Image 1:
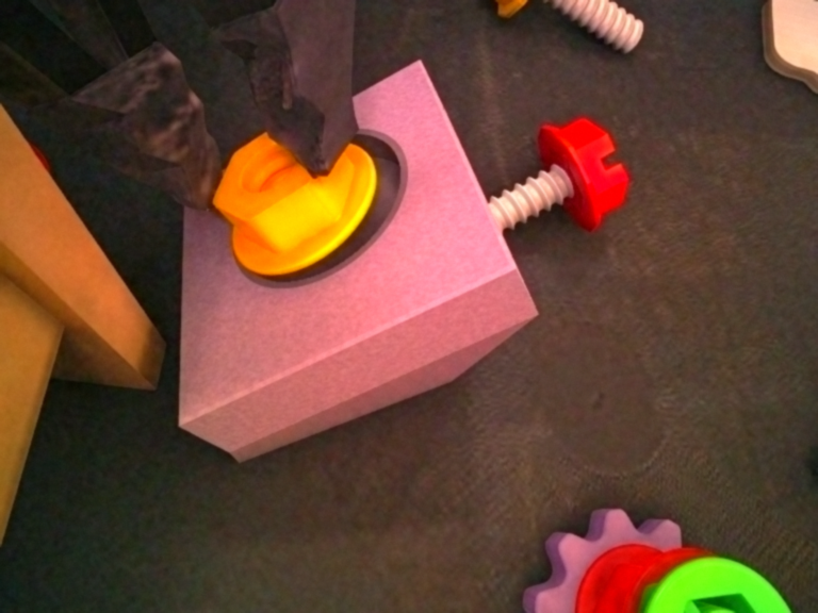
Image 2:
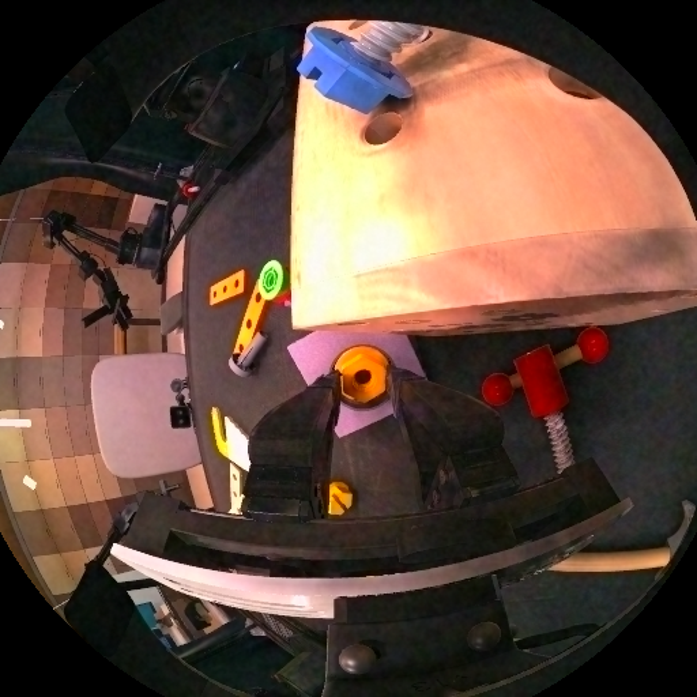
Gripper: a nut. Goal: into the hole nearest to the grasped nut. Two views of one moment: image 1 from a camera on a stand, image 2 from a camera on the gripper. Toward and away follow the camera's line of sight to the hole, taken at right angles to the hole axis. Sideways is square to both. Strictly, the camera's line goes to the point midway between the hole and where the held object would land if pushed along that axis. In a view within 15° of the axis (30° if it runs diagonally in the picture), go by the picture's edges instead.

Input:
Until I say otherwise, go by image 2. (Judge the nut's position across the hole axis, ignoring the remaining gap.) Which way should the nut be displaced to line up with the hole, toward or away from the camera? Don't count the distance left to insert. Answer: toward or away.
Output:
away
